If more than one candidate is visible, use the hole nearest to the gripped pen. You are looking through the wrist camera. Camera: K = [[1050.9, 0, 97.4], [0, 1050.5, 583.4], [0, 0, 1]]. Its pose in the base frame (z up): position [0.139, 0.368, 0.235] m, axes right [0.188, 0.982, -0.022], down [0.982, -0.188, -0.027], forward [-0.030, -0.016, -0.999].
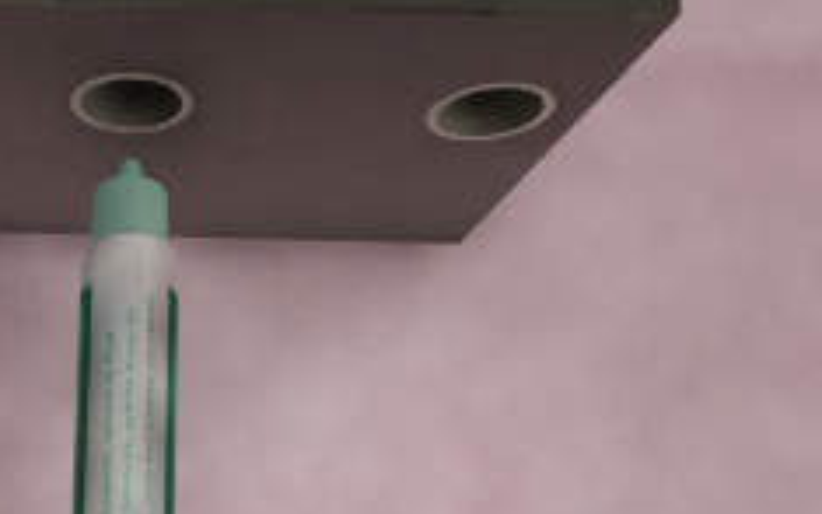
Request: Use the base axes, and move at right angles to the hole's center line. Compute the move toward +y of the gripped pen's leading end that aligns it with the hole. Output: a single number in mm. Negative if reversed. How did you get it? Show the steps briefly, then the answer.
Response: Move to the right ≈ -0.2 mm, along [0.21, 0.98, 0.00]
Move further from the camera ≈ -5.7 mm, along [0.00, 0.00, -1.00]
y: -0.2 × 0.98 + -5.7 × 0.0 = -0.2 mm
Answer: -0.2
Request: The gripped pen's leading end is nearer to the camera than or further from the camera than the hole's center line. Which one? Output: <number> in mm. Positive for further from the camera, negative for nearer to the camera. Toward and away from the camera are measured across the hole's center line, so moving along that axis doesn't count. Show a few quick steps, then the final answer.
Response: Leading end at (131, 160), hole at (131, 104)
Gap along the axis ≈ 6.9 mm
Pushed straight in, it lands at (132, 120)
Its miss has a component of 16.1 px further from the camera
Scale that way ≈ 2.81 px/mm
Offset = 16.1 / 2.81 = 5.7 mm
Answer: 5.7
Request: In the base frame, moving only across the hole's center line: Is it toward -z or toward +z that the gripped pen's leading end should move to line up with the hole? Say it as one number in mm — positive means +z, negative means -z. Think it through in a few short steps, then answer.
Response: Move to the right ≈ -0.2 mm, along [0.21, 0.98, 0.00]
Move further from the camera ≈ -5.7 mm, along [0.00, 0.00, -1.00]
z: -0.2 × 0.0 + -5.7 × -1.0 = 5.7 mm
Answer: 5.7
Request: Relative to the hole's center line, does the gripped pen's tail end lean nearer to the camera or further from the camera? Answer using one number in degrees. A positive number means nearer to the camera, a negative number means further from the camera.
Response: 13
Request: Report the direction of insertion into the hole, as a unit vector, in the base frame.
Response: [-0.98, 0.21, 0.00]
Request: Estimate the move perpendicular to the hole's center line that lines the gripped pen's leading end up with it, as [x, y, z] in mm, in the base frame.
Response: [0.0, -0.2, 5.7]
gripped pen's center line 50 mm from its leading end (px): (123, 433)
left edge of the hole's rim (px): (79, 103)
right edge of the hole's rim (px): (183, 105)
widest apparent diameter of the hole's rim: 103 px
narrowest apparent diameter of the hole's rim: 49 px
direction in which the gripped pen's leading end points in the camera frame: [0.03, -0.97, 0.24]
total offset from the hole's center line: 5.7 mm
